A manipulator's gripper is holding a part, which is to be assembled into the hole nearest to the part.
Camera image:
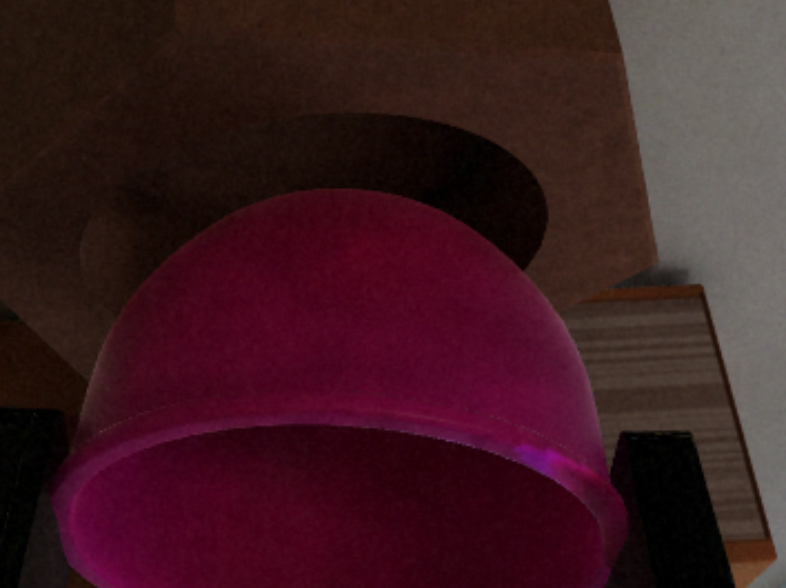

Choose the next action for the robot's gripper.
Tilt the part's tail end 7.9° to the right and 5.2° away from the viewer, pivoting on its leading end. Move the part 3.3 mm to the left and 3.2 mm away from the viewer. Then slide it straight in.
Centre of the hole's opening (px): (313, 252)
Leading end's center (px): (343, 273)
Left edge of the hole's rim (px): (85, 280)
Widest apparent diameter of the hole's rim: 467 px
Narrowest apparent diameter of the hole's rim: 240 px
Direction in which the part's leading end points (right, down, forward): [0.08, -0.82, 0.56]
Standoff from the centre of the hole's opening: 5.2 mm
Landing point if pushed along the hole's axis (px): (338, 235)
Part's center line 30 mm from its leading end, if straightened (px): (374, 519)
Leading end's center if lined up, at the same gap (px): (317, 290)
